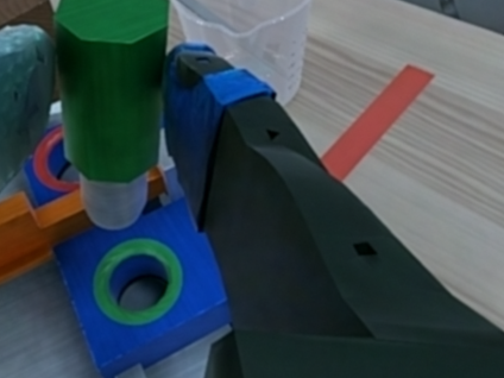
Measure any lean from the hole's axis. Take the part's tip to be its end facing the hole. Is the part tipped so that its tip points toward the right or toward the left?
Its tip points toward the left.

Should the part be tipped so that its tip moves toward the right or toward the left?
Its tip should move toward the right.

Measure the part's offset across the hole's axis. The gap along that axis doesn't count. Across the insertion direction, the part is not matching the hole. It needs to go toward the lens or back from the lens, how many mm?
Toward the lens, 4.0 mm.

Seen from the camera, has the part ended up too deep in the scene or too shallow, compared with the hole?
Too deep
